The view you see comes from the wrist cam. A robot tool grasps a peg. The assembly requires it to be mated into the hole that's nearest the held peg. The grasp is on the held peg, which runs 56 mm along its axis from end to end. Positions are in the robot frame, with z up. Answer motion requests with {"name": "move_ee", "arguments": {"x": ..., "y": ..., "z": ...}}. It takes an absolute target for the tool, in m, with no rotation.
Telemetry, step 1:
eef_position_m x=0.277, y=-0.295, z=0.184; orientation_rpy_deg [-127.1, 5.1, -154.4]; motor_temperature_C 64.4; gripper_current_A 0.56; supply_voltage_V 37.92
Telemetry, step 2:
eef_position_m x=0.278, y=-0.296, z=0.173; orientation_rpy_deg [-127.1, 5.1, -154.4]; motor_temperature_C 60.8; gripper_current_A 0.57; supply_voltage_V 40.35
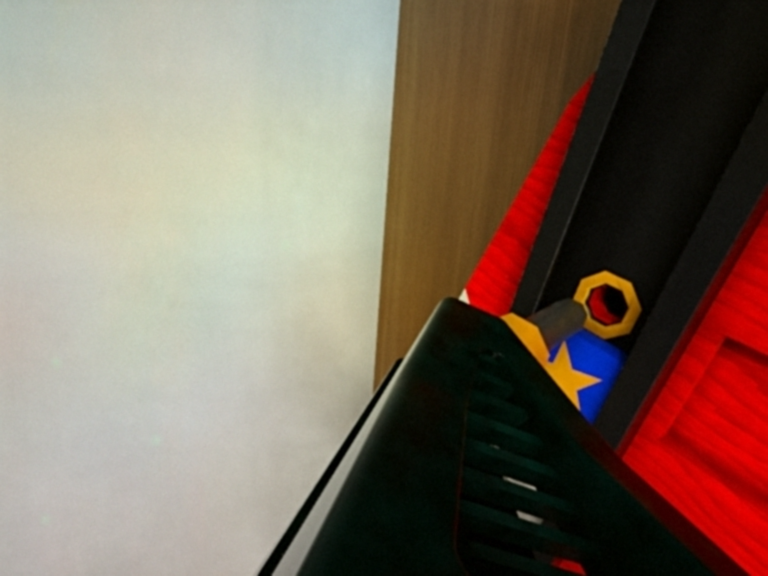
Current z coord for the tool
0.173
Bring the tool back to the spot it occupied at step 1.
{"name": "move_ee", "arguments": {"x": 0.277, "y": -0.295, "z": 0.184}}
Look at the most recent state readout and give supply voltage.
40.35 V
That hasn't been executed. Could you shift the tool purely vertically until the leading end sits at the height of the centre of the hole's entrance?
{"name": "move_ee", "arguments": {"x": 0.278, "y": -0.296, "z": 0.163}}
